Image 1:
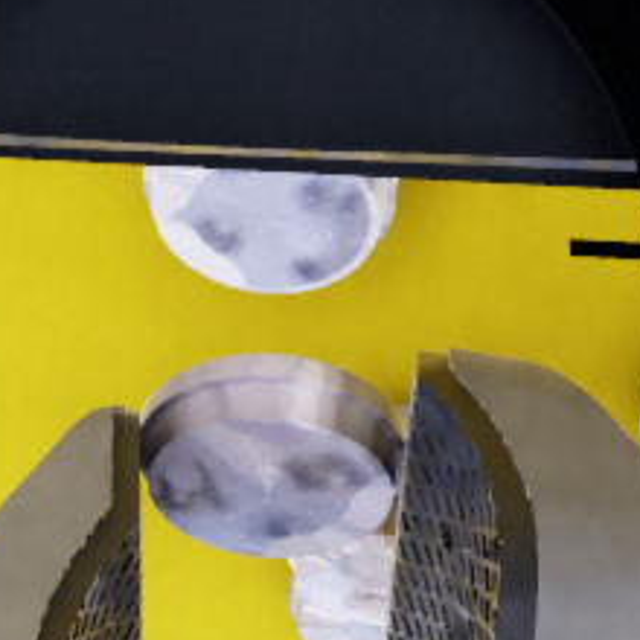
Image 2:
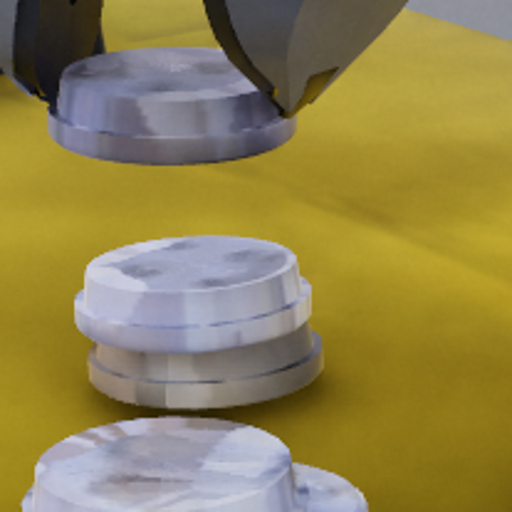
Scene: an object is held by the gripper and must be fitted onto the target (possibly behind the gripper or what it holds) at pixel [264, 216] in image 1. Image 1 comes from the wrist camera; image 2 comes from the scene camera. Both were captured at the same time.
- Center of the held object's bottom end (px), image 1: [271, 434]
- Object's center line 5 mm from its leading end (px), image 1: [269, 478]
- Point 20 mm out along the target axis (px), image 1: [244, 372]
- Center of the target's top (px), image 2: [190, 262]
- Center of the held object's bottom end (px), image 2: [172, 133]
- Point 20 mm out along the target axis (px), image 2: [181, 84]
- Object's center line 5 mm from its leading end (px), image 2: [171, 87]
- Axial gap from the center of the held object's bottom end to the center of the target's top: 1.76 cm
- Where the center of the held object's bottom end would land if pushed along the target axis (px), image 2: [180, 294]
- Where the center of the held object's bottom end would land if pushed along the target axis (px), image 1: [285, 299]
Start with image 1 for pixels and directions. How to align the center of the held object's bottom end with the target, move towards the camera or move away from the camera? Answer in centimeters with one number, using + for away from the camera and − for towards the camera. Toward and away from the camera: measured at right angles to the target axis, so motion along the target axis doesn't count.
-1.19
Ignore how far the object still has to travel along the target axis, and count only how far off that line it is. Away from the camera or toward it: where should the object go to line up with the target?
Toward it
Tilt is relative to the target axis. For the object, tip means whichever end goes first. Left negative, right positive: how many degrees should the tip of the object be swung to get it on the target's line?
3°
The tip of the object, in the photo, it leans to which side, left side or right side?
left
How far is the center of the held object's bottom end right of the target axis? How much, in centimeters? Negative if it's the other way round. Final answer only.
+0.31
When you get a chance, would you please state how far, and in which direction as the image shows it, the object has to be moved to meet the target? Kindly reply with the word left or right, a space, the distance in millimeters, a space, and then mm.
left 3.1 mm
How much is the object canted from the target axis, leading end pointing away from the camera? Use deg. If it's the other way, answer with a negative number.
-1
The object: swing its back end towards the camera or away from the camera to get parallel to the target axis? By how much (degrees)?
Towards, 1 degree
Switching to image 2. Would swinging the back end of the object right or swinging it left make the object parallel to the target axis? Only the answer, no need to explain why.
Left
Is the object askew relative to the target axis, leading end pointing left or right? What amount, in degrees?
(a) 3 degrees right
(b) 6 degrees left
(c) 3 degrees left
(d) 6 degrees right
c
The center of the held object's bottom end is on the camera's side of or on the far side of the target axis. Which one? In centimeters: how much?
Camera's side, 1.22 cm
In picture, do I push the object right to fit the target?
Yes
